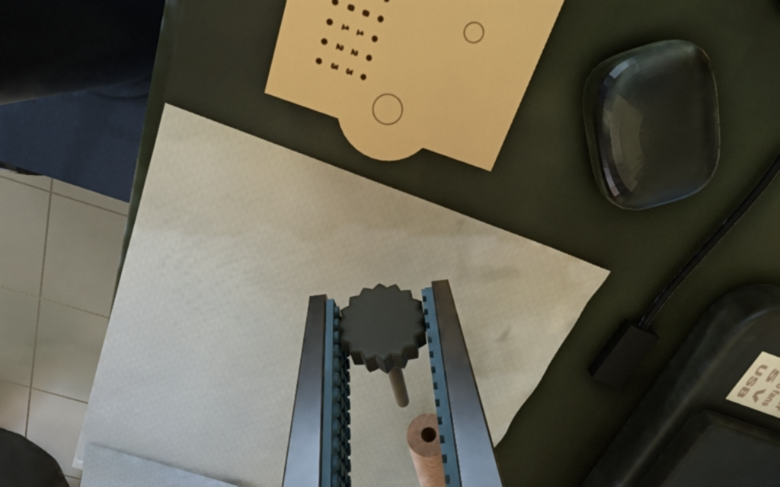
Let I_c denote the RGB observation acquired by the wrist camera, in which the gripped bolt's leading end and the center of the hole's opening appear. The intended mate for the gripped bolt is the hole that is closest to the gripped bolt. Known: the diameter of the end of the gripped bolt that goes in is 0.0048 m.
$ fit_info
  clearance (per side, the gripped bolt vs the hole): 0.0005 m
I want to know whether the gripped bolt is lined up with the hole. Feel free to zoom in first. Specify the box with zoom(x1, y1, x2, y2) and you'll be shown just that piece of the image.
zoom(340, 370, 440, 470)
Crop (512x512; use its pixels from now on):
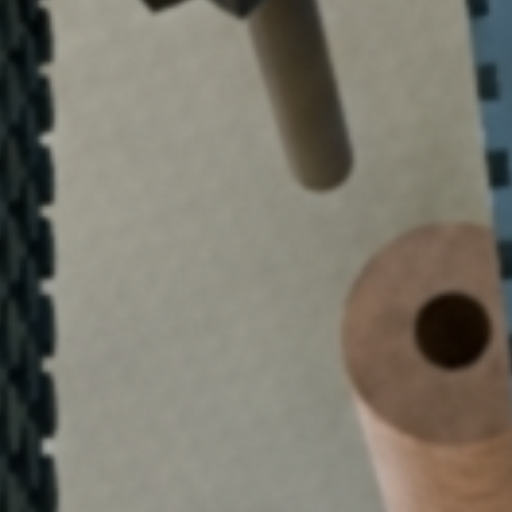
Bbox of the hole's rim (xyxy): [415, 293, 490, 368]
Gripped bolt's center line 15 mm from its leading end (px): (299, 78)
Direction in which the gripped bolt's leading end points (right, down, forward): [0.12, 0.62, 0.78]
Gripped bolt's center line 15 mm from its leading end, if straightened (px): (296, 69)
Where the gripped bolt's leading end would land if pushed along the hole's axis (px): (356, 291)

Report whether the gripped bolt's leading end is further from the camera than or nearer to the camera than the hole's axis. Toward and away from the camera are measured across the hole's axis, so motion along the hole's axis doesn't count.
Further

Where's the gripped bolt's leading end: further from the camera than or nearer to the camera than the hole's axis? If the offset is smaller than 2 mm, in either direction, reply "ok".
Further

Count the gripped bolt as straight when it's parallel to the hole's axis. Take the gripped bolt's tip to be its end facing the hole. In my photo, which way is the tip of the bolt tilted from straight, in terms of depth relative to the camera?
Away from the camera

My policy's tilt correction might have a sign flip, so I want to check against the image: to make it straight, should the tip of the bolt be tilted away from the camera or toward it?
The tip should be tilted toward the camera.
